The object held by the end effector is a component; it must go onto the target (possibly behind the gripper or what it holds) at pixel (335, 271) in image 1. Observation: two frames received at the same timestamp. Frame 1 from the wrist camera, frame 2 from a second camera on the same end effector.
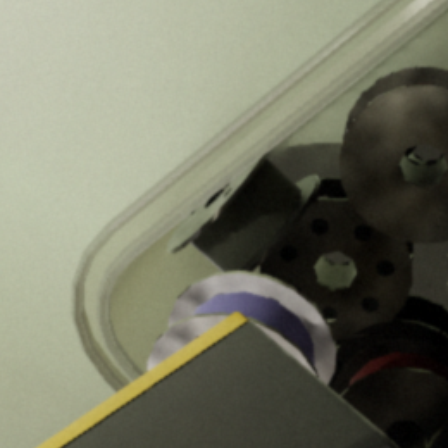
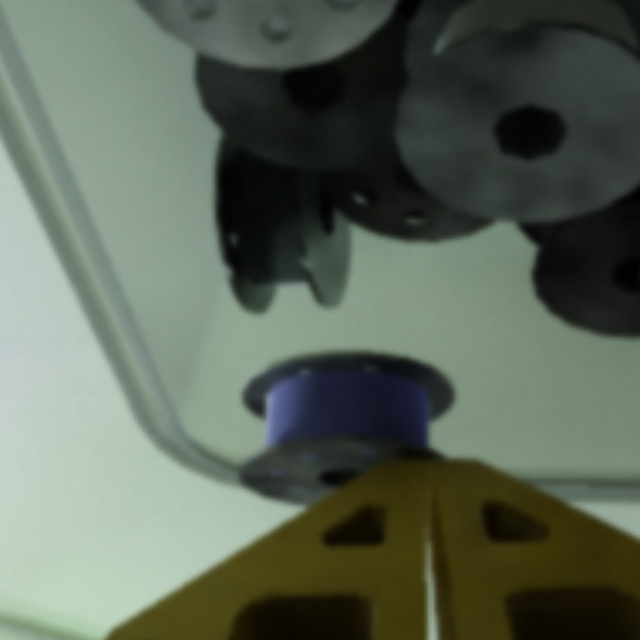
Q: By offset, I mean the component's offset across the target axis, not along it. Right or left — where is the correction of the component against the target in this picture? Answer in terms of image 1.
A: Right
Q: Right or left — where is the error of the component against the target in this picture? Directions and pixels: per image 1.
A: Left
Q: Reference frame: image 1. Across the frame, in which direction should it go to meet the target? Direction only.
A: right
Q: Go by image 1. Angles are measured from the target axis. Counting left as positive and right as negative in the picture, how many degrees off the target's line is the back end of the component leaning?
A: 5°
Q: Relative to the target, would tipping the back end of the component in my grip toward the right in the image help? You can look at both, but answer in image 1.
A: Yes
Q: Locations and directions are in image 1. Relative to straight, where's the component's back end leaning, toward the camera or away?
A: It's leaning away from the camera.
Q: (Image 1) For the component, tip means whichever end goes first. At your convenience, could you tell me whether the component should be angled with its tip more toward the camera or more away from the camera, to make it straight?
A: Away
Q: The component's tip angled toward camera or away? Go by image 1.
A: toward
